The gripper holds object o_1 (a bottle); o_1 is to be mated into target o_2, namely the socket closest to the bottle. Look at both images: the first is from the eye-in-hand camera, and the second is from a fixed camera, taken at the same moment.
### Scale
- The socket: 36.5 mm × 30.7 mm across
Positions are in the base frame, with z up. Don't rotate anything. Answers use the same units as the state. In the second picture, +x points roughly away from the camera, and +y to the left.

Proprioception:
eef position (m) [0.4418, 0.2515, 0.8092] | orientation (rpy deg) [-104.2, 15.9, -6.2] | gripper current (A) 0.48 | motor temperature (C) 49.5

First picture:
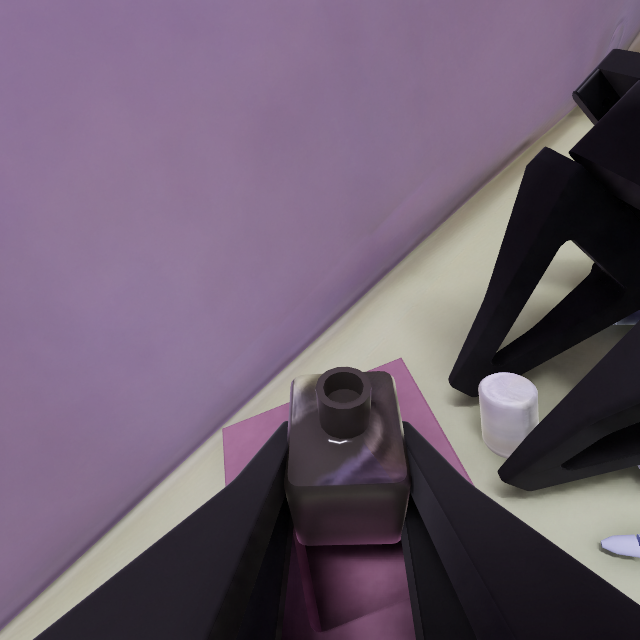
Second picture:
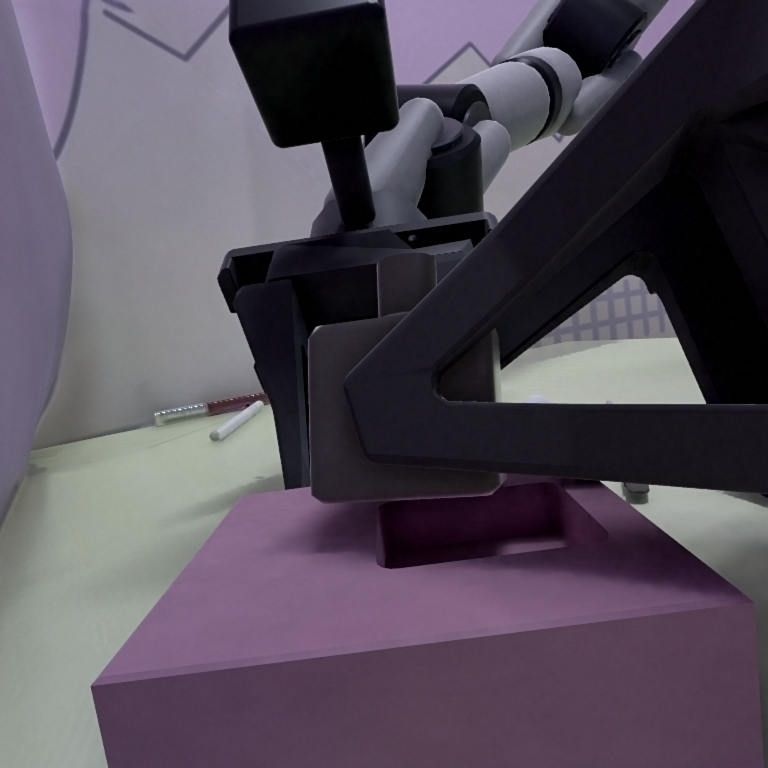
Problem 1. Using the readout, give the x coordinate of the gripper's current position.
0.4418 m

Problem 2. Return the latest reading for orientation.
[-104.2, 15.9, -6.2]
